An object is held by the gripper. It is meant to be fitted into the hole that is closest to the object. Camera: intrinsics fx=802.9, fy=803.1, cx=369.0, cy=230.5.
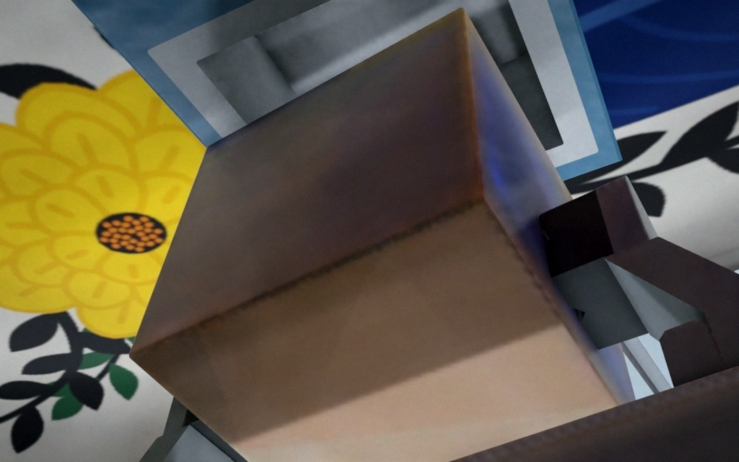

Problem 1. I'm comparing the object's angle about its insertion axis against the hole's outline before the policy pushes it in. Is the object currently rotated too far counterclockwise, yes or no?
Yes.

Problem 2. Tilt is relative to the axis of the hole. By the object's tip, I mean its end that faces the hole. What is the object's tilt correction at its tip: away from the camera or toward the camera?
The tip needs 13° toward the camera.

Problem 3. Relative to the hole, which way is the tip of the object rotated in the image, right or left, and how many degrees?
Right, 6 degrees

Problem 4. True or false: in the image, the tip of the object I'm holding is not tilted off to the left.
True

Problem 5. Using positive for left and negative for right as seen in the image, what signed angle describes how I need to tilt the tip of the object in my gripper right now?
6°

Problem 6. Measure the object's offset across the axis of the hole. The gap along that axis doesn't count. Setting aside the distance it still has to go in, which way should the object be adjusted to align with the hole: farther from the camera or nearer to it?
Nearer
